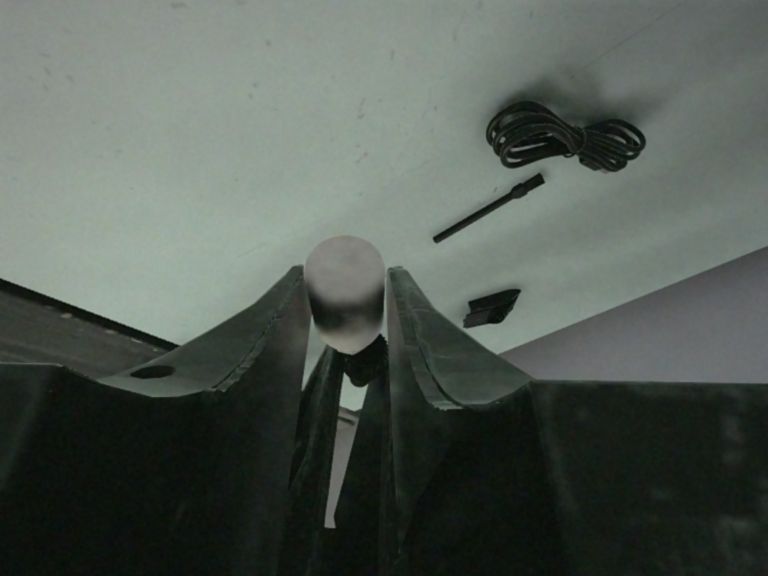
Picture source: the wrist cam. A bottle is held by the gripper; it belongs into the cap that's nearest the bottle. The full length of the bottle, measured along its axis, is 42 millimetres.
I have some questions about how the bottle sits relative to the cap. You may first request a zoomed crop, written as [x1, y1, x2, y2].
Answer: [270, 230, 460, 420]
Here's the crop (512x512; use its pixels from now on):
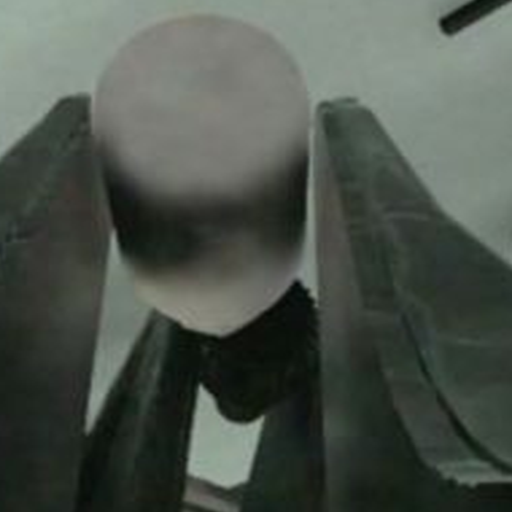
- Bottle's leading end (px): (216, 288)
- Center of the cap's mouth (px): (257, 314)
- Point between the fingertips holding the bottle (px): (208, 66)
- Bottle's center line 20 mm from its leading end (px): (209, 207)
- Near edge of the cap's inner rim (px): (249, 363)
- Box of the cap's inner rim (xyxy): [202, 268, 311, 363]
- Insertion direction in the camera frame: [-0.12, 0.59, 0.80]
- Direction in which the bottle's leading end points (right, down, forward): [-0.02, 0.50, 0.87]
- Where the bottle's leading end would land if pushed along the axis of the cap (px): (211, 328)
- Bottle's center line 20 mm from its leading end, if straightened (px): (230, 189)
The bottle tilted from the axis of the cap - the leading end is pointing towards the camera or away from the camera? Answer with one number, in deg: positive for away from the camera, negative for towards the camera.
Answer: 7
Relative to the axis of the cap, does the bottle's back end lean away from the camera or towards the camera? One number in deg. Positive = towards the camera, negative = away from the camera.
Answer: 7
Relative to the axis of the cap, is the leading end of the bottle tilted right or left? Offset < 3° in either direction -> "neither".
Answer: Right
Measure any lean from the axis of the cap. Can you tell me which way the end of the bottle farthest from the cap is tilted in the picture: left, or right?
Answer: Left
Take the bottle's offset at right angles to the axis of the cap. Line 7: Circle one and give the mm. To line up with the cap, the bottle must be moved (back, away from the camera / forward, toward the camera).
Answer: Back, away from the camera, 3 mm
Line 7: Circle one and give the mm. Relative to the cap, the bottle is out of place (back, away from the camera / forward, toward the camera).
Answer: Forward, toward the camera, 3 mm
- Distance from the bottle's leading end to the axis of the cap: 6 mm
